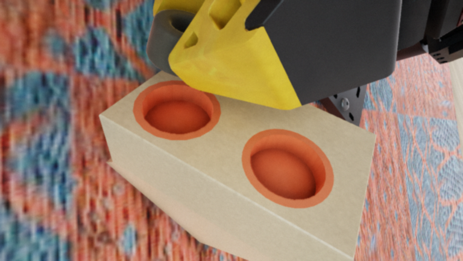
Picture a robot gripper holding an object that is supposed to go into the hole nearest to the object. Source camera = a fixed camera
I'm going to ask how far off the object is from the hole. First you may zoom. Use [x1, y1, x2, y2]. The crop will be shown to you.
[100, 0, 300, 200]
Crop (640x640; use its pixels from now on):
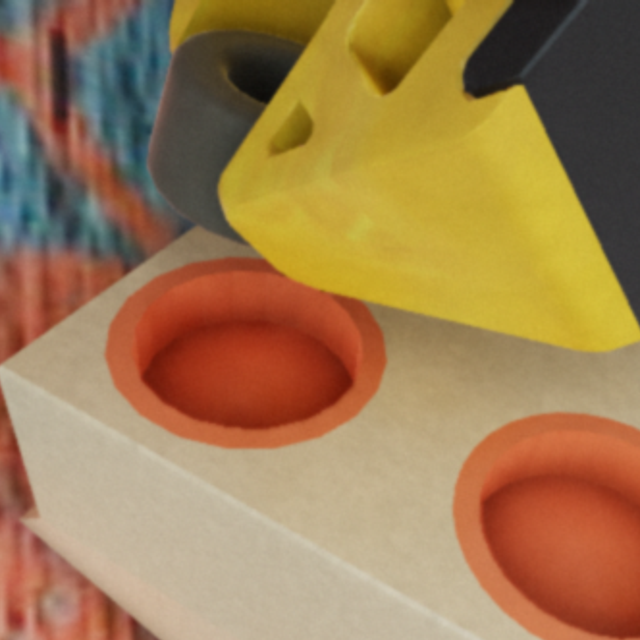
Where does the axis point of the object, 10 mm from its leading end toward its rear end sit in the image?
(275, 112)
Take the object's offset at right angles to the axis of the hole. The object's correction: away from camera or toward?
Toward the camera.
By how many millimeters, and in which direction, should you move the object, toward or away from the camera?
13.6 mm toward the camera
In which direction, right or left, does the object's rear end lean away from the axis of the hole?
Right
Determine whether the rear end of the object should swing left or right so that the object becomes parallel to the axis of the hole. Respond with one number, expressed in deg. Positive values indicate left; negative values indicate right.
10
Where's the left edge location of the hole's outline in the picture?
(131, 339)
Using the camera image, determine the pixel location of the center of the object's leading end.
(257, 188)
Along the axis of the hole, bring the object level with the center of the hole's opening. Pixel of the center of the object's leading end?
(256, 270)
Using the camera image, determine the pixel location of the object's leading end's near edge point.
(257, 254)
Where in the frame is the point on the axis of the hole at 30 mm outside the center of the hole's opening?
(253, 107)
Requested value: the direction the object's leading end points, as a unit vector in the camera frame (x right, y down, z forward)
[-0.33, 0.66, 0.67]
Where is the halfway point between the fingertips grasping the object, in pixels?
(225, 160)
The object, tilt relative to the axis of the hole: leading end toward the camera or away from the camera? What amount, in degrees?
Toward, 1°
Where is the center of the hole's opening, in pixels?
(250, 343)
